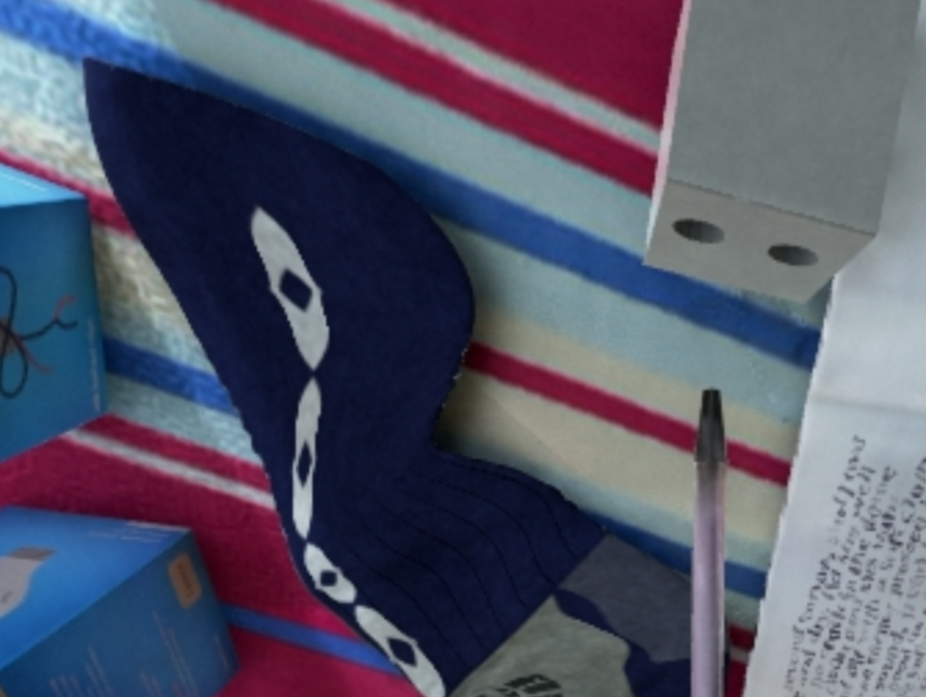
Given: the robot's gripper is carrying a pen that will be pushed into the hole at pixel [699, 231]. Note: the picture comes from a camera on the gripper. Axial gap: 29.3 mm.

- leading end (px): x=711, y=385
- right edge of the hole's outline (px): x=726, y=237
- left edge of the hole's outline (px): x=672, y=225
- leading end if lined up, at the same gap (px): x=677, y=373
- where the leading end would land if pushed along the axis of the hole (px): x=733, y=249
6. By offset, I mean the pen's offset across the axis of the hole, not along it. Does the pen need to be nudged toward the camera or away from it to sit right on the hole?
Toward it
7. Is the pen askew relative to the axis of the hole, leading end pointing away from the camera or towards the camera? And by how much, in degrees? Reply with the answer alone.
towards, 2°
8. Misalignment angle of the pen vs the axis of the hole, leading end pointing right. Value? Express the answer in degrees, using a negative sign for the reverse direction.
-9
